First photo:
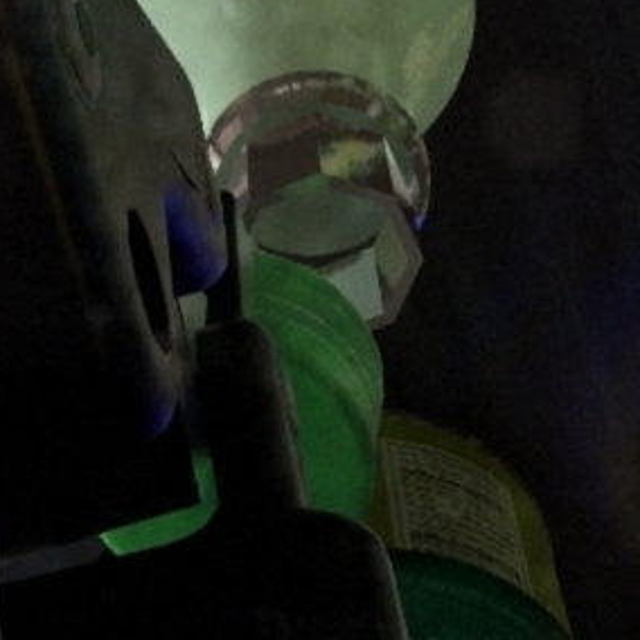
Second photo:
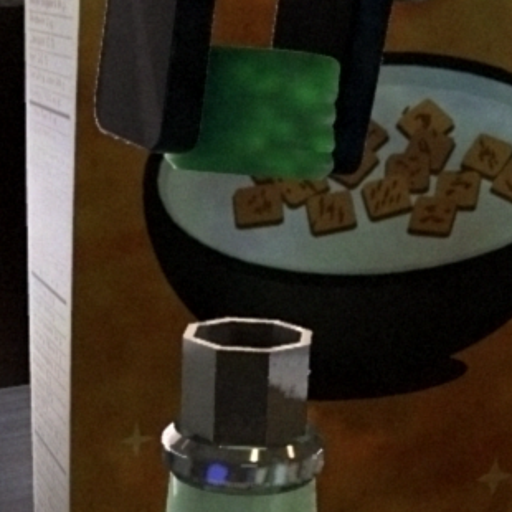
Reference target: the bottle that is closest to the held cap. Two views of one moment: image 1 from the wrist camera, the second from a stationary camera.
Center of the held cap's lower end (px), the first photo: x=240, y=370
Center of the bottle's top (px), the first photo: x=322, y=262
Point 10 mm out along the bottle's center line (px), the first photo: x=328, y=312
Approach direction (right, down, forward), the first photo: [-0.02, -0.41, 0.91]
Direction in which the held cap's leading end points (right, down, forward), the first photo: [0.08, -0.34, 0.94]
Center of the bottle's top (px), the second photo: x=248, y=334
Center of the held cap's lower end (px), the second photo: x=247, y=174
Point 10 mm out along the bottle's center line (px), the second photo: x=250, y=269
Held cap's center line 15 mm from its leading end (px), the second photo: x=255, y=74
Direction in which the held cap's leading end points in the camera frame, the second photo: [-0.08, 0.97, 0.21]
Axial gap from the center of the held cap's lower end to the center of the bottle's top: 23 mm
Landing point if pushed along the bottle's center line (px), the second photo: x=242, y=320
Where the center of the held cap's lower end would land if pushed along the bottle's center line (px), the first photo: x=237, y=249
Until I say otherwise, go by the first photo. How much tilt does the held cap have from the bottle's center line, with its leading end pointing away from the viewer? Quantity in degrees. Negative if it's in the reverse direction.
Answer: 5
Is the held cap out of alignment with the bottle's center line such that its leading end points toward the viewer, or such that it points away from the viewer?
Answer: Away
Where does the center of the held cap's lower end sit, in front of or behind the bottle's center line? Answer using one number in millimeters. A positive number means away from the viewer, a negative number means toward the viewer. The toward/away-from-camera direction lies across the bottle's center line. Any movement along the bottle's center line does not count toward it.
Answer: -2
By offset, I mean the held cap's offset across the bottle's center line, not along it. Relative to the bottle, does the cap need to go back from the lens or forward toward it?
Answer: Back from the lens, 2 mm.
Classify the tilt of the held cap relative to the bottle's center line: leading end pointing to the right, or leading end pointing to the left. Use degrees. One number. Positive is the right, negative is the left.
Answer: 6
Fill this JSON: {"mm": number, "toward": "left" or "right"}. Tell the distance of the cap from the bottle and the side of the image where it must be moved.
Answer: {"mm": 9, "toward": "right"}
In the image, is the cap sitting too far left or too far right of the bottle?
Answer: Left
